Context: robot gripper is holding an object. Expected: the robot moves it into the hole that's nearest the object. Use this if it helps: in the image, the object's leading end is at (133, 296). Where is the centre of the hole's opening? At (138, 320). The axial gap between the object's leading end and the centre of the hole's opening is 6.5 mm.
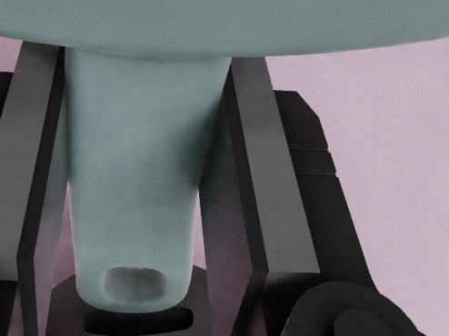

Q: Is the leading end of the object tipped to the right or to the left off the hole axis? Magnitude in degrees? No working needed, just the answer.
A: 1° left
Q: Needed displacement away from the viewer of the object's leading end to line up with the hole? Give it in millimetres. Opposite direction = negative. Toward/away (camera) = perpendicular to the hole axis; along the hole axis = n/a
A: 0.4
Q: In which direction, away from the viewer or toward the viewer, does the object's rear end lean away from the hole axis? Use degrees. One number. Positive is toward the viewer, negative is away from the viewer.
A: 32
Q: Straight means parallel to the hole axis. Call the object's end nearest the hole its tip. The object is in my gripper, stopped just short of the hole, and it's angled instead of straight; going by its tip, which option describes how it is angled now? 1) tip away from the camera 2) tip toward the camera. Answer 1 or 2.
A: 1
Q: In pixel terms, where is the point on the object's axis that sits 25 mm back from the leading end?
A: (134, 241)
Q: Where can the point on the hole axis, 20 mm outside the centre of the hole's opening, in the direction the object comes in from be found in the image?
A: (133, 238)
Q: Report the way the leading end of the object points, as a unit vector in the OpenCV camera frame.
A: [-0.02, 0.67, 0.74]
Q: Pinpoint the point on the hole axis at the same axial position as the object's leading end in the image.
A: (136, 294)
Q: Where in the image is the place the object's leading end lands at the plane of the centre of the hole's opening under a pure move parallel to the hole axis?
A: (135, 322)
